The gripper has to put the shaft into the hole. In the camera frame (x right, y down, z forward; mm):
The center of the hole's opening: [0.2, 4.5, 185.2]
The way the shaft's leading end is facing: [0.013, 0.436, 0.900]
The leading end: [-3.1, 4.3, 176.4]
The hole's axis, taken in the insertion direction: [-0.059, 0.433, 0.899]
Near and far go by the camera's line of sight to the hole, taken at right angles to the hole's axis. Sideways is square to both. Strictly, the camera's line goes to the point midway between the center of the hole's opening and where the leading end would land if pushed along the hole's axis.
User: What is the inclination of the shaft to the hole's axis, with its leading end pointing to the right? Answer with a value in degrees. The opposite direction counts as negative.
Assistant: +4
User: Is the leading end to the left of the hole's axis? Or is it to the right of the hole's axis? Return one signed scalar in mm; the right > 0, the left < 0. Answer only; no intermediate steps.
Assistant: -3
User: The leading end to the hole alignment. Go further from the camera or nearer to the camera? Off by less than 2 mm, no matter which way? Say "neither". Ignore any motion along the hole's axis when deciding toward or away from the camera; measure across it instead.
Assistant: further
